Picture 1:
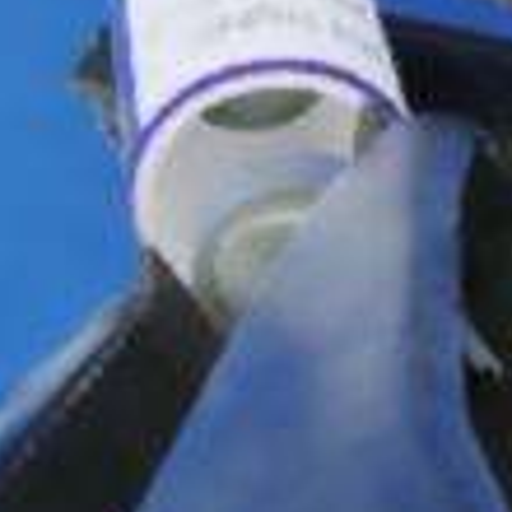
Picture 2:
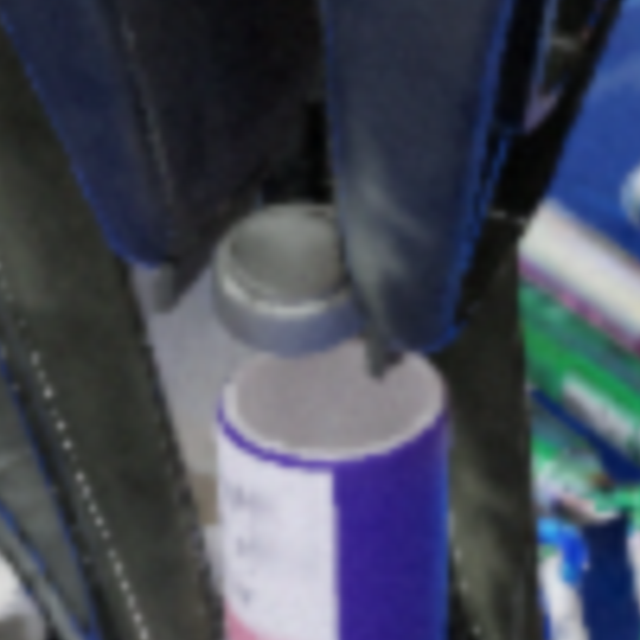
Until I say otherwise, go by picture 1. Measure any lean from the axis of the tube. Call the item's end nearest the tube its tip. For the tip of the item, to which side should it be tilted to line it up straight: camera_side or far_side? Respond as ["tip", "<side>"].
["tip", "camera_side"]
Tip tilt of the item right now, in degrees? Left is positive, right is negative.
-11.3°
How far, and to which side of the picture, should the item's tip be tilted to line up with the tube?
11.3° to the left
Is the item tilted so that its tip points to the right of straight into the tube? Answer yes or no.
yes
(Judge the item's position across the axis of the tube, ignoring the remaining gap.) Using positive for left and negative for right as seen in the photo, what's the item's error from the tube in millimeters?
-0.8 mm
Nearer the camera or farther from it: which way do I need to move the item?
Farther from it.
